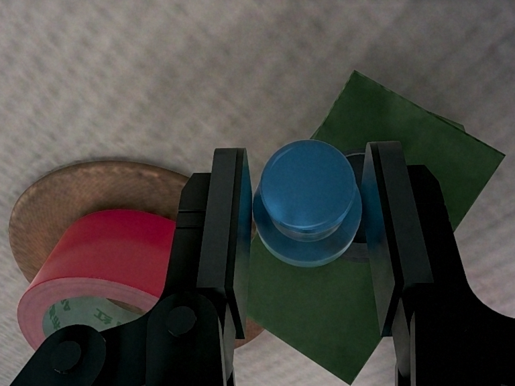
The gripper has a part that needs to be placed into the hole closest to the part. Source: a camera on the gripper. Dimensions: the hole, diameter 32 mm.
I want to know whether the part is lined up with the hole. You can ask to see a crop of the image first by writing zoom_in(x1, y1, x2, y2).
zoom_in(160, 60, 480, 380)
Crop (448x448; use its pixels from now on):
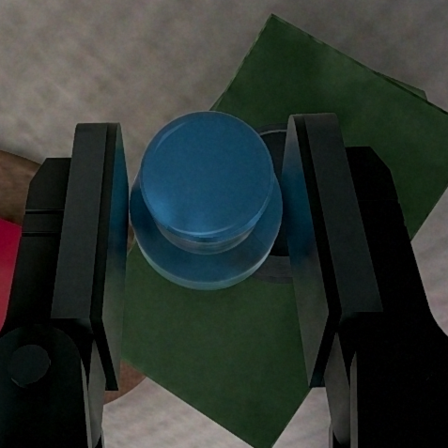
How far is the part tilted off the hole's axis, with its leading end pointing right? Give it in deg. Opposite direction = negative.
-6
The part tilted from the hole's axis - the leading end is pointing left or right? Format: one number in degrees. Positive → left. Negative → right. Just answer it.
6
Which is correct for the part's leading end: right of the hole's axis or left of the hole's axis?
left
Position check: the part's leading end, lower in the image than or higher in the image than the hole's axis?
lower
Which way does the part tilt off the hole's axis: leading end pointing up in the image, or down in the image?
down
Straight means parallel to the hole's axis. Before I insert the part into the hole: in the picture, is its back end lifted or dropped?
Lifted
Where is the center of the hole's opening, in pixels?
(282, 204)
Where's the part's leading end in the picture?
(204, 218)
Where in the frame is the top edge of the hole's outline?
(283, 129)
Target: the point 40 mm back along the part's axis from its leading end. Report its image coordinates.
(205, 182)
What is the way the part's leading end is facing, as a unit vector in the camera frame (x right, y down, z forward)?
[0.09, 0.17, 0.98]
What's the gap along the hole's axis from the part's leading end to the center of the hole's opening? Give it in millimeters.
Can't tell exactly when looking along the axis: probably 6 to 23 mm. A look from the side would help.
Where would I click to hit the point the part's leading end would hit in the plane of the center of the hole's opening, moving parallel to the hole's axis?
(211, 211)
